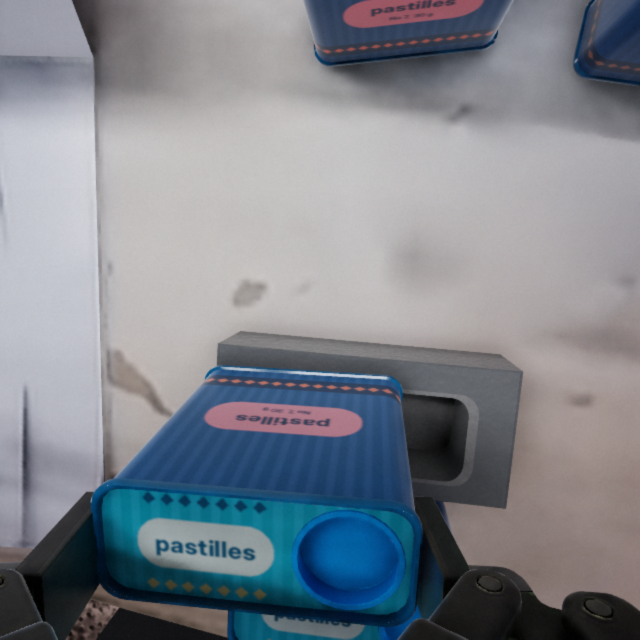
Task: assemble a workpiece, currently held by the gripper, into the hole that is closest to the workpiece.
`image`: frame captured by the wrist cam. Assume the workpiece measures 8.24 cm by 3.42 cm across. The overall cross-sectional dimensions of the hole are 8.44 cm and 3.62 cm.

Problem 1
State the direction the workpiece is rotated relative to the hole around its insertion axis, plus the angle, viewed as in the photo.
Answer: counterclockwise, 2°
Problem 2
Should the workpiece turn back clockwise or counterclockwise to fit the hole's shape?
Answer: clockwise
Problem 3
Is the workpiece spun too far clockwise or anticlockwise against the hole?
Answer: anticlockwise
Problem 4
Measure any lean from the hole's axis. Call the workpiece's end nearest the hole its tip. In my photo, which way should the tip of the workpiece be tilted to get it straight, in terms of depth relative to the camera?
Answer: Away from the camera
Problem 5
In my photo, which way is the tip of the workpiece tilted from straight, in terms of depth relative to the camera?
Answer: Toward the camera
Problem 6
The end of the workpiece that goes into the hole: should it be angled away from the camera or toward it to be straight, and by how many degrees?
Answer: Away from the camera, 6°
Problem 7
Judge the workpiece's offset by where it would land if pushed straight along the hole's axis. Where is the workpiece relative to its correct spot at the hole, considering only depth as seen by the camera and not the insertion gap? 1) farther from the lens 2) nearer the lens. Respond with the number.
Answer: 2
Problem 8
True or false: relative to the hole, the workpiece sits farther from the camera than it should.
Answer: False
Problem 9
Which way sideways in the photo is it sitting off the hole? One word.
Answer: left
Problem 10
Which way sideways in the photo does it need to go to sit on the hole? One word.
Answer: right
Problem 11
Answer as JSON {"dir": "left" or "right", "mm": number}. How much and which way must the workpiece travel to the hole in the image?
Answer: {"dir": "right", "mm": 27.9}
